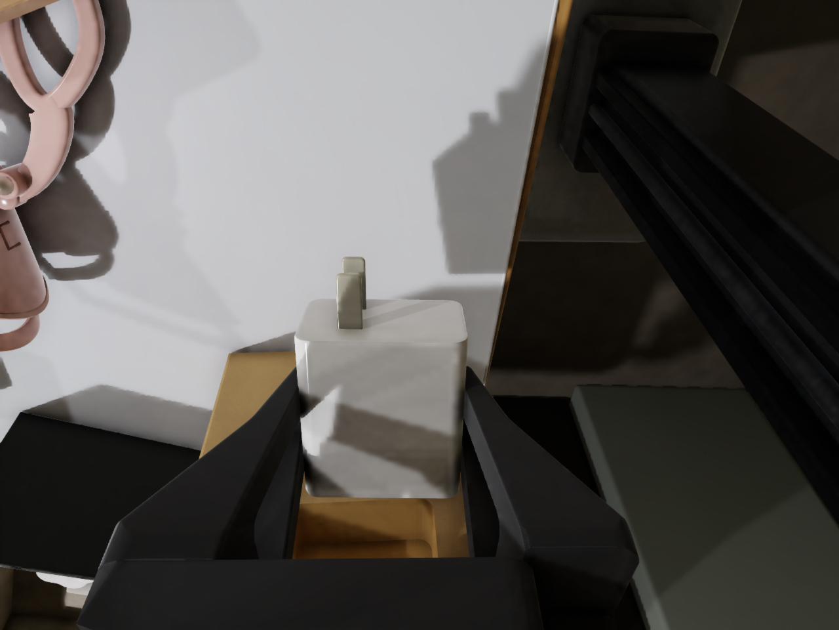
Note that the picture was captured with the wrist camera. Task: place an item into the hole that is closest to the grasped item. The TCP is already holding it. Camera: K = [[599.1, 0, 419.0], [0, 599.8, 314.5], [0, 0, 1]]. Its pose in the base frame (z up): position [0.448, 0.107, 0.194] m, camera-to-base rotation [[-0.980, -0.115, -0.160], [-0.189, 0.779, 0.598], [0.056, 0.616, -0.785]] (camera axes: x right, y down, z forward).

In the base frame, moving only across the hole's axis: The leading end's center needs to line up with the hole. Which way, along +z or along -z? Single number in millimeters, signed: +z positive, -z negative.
11.4
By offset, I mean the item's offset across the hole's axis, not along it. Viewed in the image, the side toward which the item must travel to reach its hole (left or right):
Left
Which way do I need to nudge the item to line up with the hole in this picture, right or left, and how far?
Left, 8.8 mm
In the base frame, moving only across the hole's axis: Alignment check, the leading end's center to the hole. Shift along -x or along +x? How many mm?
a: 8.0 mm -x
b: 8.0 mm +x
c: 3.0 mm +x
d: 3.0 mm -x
b
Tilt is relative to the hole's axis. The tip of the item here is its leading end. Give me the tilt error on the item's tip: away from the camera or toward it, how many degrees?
Toward the camera, 14°
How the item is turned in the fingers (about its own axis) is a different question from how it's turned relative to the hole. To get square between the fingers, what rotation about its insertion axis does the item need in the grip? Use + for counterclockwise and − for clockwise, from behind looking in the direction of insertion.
2°
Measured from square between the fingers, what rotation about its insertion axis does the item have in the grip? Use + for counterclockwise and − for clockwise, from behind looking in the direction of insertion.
-2°
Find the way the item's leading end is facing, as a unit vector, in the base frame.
[-0.15, 0.96, 0.24]
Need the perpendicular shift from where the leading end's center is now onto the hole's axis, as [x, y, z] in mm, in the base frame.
[8.0, 1.5, 11.4]
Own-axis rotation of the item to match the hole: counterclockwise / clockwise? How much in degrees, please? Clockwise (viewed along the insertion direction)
counterclockwise, 3°
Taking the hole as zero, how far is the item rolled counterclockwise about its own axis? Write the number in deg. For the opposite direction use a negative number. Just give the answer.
-3
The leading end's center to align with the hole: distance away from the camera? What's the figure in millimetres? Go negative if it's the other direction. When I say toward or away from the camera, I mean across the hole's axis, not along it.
-10.9
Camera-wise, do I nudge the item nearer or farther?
nearer
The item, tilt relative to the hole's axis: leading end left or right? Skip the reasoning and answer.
left
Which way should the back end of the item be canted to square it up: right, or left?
It should be canted left.
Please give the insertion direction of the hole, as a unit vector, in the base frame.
[-0.18, 0.98, 0.00]
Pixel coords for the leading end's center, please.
(384, 467)
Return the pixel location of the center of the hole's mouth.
(360, 544)
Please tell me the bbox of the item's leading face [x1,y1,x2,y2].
[303, 439, 460, 500]
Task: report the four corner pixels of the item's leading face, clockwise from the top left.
(318, 439), (454, 440), (460, 500), (303, 498)
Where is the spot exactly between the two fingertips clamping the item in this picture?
(383, 380)
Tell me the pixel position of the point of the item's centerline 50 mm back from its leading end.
(383, 315)
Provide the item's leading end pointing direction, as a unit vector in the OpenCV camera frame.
[-0.02, 0.91, 0.41]
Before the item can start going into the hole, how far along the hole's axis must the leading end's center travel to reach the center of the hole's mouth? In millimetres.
22.3 mm
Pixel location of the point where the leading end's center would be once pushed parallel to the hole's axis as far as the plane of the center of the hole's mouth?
(386, 511)
